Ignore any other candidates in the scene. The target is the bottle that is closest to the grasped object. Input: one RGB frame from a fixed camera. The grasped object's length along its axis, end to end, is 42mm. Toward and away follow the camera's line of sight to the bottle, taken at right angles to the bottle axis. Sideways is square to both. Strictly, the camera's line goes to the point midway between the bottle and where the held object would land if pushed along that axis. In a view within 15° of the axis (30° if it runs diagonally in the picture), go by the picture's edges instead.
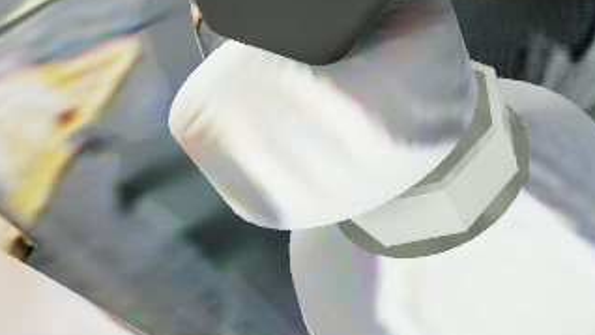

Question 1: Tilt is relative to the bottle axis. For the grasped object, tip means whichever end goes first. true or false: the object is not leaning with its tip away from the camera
true
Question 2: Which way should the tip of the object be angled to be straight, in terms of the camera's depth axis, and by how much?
Away from the camera, 7°
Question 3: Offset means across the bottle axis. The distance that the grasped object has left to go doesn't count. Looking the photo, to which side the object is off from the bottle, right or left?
Left
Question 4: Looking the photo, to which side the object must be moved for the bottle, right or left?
Right
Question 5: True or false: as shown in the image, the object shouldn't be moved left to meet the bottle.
True
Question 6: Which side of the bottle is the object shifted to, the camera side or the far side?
The camera side, 2.5 mm.
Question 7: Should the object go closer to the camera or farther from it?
Farther
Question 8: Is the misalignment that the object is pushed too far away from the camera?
No
